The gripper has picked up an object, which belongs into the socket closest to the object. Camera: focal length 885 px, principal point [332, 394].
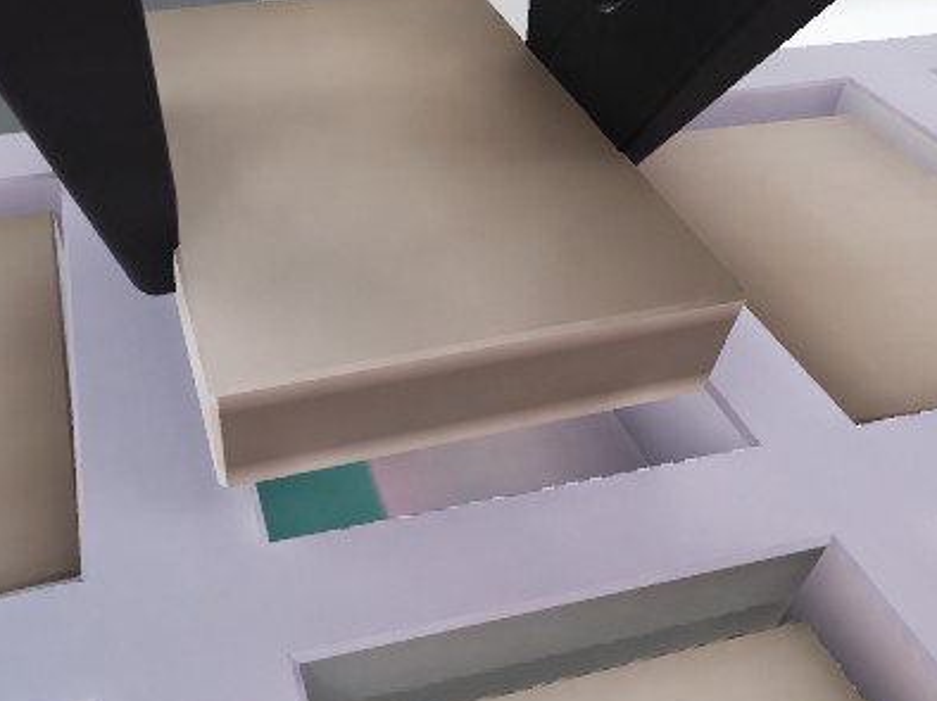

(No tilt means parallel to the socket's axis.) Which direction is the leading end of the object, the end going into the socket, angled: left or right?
left
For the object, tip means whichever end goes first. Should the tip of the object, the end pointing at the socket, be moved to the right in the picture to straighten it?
Yes
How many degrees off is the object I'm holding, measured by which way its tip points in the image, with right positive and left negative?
-2°
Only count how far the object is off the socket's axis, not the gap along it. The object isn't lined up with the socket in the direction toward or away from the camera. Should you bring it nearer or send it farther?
Farther
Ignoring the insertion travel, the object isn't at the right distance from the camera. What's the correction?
Move it farther from the camera.
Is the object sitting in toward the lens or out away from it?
in
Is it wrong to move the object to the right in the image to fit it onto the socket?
No
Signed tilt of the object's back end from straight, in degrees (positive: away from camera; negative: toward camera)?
-3°
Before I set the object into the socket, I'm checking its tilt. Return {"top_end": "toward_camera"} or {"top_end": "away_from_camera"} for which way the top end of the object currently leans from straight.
{"top_end": "toward_camera"}
